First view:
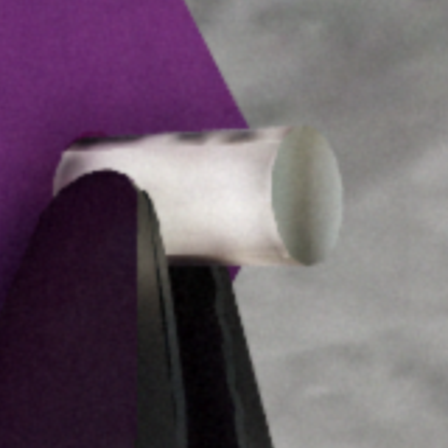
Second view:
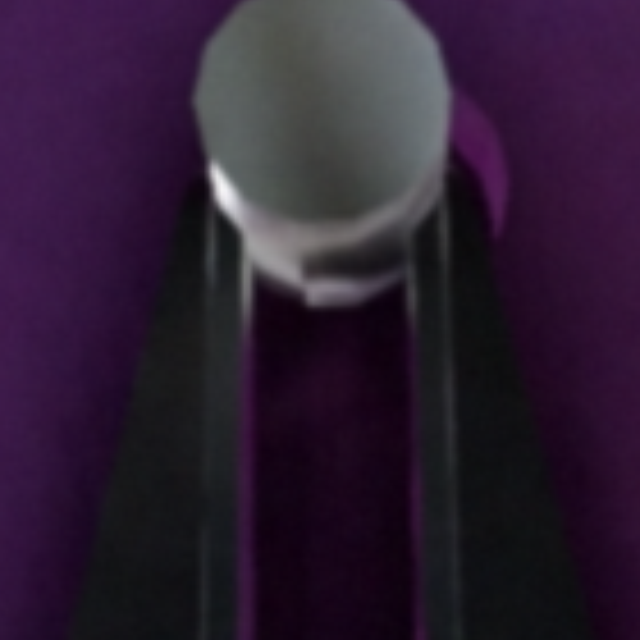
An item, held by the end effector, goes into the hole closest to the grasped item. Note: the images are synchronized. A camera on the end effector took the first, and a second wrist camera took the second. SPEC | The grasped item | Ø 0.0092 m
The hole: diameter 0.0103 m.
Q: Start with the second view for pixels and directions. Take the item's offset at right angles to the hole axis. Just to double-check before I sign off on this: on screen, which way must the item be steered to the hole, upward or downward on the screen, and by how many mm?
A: Upward, 0.9 mm
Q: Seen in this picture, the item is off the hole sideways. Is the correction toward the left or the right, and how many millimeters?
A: Toward the right, 2.3 mm
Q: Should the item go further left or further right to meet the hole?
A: right
